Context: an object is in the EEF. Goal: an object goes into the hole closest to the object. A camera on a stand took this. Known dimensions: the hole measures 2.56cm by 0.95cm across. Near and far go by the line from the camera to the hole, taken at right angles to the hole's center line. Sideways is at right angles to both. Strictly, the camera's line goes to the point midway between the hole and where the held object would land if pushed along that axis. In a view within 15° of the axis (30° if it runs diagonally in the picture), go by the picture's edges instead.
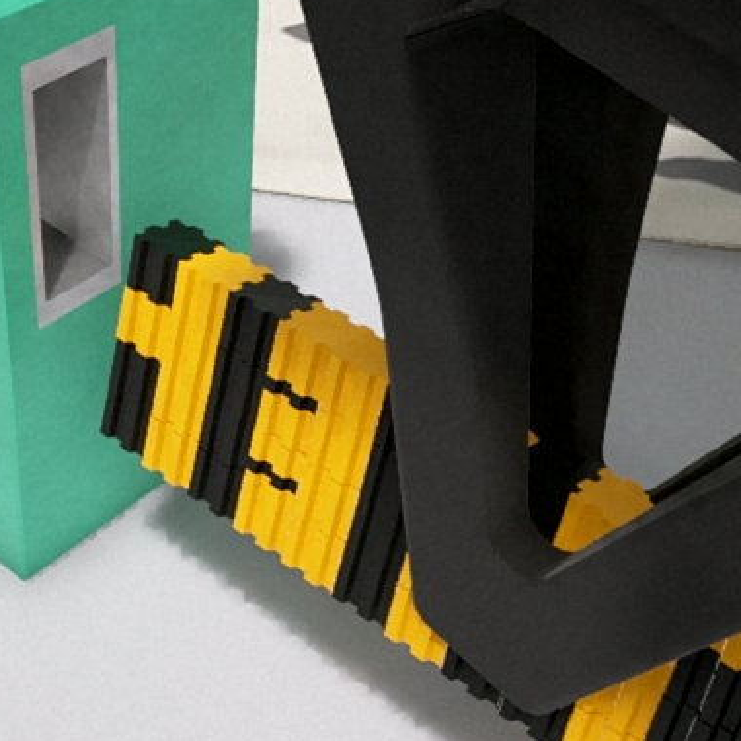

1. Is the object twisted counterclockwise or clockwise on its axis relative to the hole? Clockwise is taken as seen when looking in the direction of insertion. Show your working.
Across its leading end, its midline runs from [118, 420] to [153, 224]
Matched to the hole, that would run from [138, 410] to [133, 233]
So it's rolled about 14° clockwise
Answer: clockwise

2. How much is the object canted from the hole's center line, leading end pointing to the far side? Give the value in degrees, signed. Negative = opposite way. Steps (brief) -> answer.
If it were straight, the object would be seen about 56° from end-on
It's seen about 55° from end-on
Its tail end leans 56 - 55 = 1° to the near side, so its leading end points to the far side
Answer: 1

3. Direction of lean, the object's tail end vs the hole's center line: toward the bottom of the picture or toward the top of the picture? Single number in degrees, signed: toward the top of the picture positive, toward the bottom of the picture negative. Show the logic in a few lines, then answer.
Leading end at [135, 325]
50 mm back along its center line: [538, 584]
If it were straight, that would be at [539, 588]
The difference has a component of 2.7 px toward the top of the picture
At about 11.74 px/mm, that's 2.7 / 11.74 = 0.2 mm
Its tail end leans asin(0.2 / 50) = 0° that way
Answer: 0

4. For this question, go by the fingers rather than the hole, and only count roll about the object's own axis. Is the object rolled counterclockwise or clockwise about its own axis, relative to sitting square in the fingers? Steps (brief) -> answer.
Across its leading end, its midline runs from [118, 420] to [153, 224]
Square in the fingers, that would run from [127, 416] to [144, 227]
So it's rolled about 6° clockwise
Answer: clockwise

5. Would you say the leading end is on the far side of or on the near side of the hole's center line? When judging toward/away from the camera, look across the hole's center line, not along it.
far side

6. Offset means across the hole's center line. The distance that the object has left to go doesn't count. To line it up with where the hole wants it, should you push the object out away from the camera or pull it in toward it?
Pull in

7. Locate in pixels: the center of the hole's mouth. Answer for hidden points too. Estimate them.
[75, 182]

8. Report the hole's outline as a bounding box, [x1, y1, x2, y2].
[32, 55, 113, 303]

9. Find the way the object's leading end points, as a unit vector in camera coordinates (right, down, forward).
[-0.76, -0.42, 0.50]

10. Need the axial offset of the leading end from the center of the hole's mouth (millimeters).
9.4

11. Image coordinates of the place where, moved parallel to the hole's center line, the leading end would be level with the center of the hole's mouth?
[73, 285]

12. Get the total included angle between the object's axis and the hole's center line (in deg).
1
